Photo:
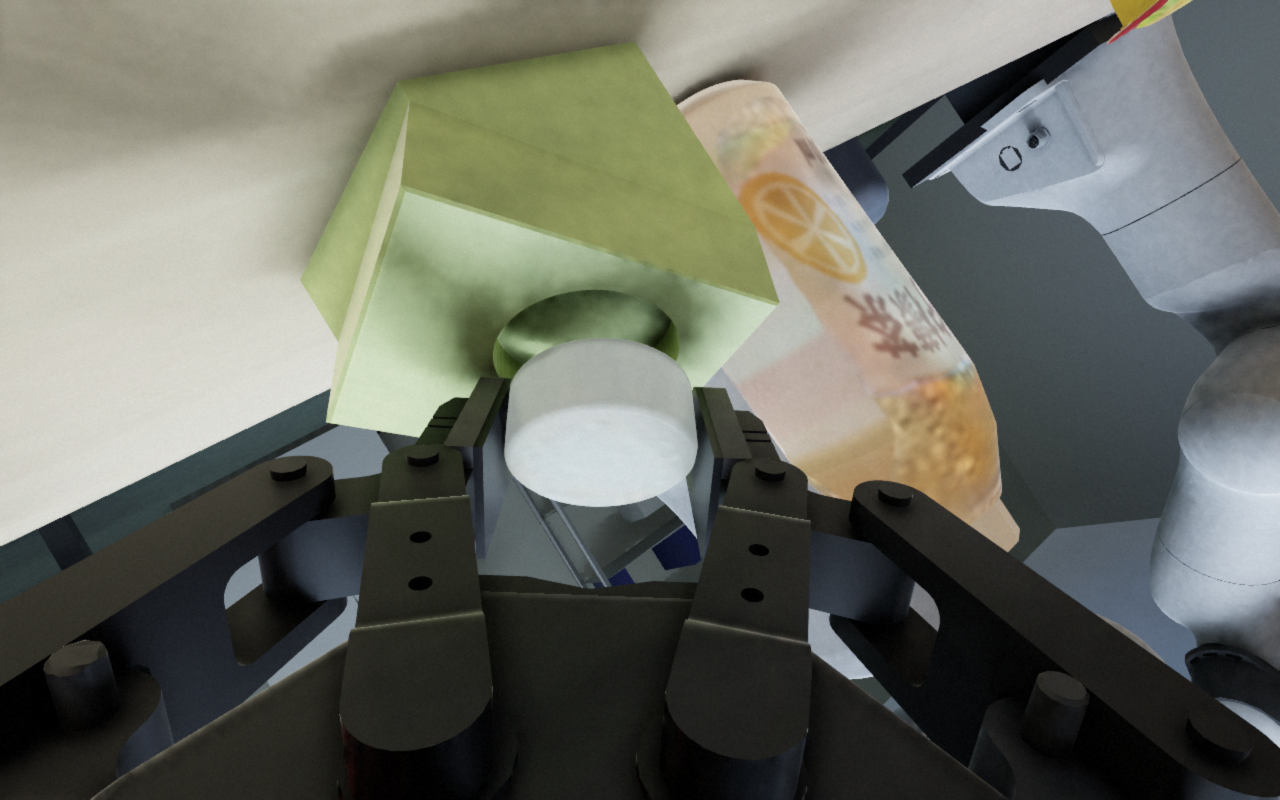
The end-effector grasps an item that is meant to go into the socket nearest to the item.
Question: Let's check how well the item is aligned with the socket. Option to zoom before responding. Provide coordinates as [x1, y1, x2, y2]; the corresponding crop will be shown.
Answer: [400, 180, 770, 550]
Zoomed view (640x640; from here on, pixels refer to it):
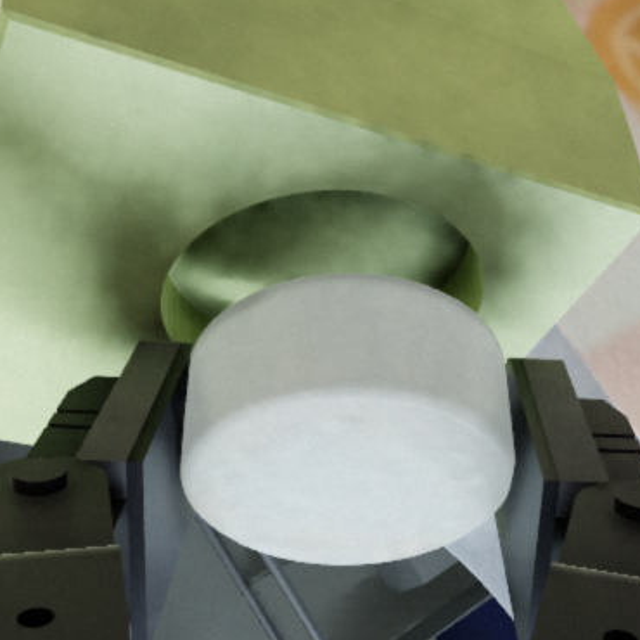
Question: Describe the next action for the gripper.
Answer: Swing the item's rear end 5 deg right, pivoting on its leading end. Move the item 0.0019 m left and 0.0038 m toward the camera. Then guide it straight in.
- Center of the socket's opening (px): (324, 304)
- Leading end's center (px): (347, 373)
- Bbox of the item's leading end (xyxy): [189, 269, 503, 459]
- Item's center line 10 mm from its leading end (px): (348, 441)
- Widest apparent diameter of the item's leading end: 314 px
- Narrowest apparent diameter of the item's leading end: 189 px
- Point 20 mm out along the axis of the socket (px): (338, 437)
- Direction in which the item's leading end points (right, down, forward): [-0.04, -0.80, 0.59]
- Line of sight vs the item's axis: 53 deg
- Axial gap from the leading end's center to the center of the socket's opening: 0.0083 m
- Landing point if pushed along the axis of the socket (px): (341, 321)
